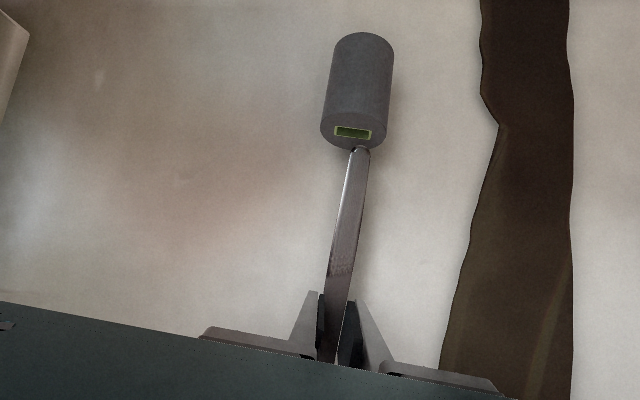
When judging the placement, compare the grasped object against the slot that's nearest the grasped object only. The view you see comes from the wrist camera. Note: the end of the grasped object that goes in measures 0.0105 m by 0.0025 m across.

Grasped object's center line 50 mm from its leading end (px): [344, 251]
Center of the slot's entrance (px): [352, 132]
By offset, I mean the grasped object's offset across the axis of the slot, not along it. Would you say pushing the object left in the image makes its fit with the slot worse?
No
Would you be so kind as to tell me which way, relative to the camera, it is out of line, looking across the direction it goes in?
Away from the camera
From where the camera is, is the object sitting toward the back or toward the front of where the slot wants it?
back
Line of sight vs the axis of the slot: 56°
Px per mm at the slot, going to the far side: 1.3
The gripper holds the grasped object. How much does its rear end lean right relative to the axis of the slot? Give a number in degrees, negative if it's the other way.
-1
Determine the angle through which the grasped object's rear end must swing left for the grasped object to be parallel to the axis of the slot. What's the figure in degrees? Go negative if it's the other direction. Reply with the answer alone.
-1
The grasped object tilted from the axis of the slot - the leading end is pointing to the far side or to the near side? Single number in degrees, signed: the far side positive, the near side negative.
-9
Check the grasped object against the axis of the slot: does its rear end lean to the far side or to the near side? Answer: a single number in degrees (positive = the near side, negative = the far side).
-9
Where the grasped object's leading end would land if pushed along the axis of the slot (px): [362, 142]
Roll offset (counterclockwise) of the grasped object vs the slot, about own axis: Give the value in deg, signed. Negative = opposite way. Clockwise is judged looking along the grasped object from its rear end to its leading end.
-2
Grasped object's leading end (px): [361, 145]
